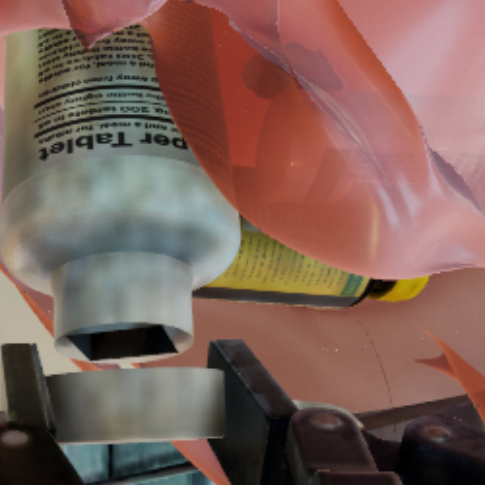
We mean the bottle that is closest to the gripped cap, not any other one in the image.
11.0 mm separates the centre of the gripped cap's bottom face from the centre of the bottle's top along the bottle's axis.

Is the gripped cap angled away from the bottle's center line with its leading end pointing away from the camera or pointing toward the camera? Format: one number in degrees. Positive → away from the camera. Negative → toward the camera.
-10

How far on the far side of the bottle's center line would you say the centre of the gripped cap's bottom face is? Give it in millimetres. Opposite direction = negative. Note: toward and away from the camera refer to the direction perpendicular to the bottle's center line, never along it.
-12.8

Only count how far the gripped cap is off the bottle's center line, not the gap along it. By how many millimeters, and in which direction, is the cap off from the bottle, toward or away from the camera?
12.8 mm toward the camera

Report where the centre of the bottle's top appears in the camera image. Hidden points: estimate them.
(124, 344)

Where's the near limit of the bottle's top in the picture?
(123, 322)

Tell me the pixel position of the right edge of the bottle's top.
(194, 341)

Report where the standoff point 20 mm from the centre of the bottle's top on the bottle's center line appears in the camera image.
(126, 434)

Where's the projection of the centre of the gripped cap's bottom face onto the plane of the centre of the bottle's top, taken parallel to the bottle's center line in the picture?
(125, 326)

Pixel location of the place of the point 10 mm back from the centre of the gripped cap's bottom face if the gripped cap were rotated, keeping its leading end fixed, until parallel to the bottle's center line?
(127, 426)
